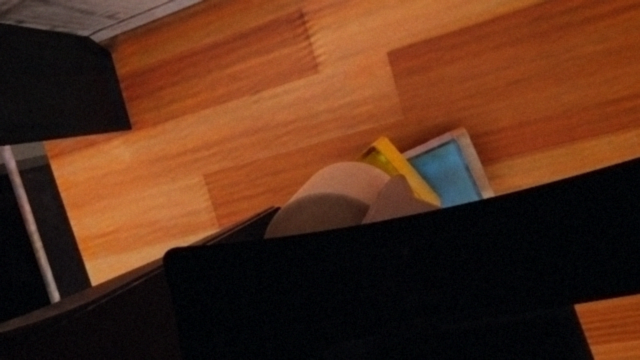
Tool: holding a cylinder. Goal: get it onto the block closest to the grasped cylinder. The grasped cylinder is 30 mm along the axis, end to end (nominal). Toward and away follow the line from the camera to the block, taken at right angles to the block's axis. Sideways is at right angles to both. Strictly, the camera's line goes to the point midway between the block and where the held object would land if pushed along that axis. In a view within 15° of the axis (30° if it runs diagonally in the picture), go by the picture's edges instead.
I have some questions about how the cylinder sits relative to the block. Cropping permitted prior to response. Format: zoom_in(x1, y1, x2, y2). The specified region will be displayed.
zoom_in(210, 50, 490, 330)
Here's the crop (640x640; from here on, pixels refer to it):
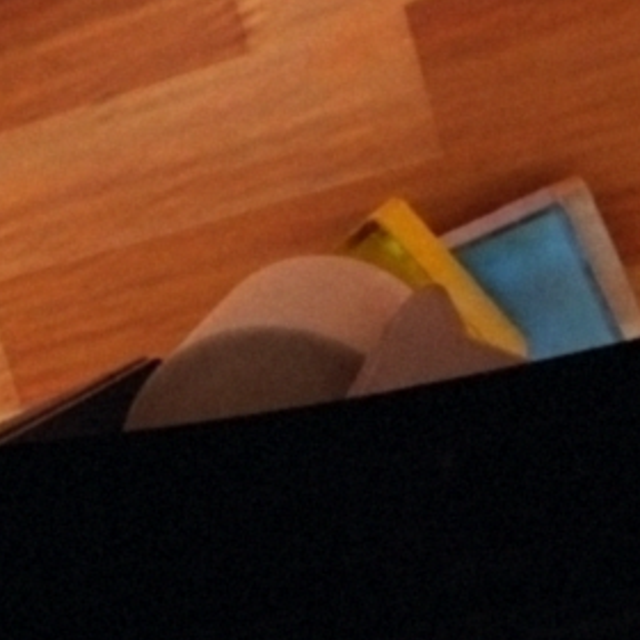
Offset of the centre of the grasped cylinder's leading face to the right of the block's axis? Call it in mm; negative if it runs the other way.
-3.5
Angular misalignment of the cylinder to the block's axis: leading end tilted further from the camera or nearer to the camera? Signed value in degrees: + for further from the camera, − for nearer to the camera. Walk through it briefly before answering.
If it were straight, the cylinder would be seen about 18° from end-on
It's seen about 20° from end-on
Its rear end leans 20 - 18 = 2° further from the camera, so its leading end points nearer to the camera
=> -2
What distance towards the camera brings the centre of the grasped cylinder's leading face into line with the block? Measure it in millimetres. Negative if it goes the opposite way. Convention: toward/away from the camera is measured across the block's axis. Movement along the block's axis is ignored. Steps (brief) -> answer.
Leading end at [326, 379], block at [360, 380]
Gap along the axis ≈ 13.4 mm
Pushed straight on, it lands at [344, 352]
Its miss has a component of 15.0 px nearer to the camera
Scale that way ≈ 7.72 px/mm
Offset = 15.0 / 7.72 = 1.9 mm
=> -1.9
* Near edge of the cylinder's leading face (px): [391, 272]
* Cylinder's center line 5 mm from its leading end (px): [318, 394]
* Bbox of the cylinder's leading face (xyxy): [201, 253, 456, 498]
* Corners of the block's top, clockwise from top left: [199, 366], [372, 213], [533, 395], [349, 538]
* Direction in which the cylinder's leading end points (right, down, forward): [0.22, -0.24, 0.95]
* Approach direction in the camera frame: [0.23, -0.18, 0.96]
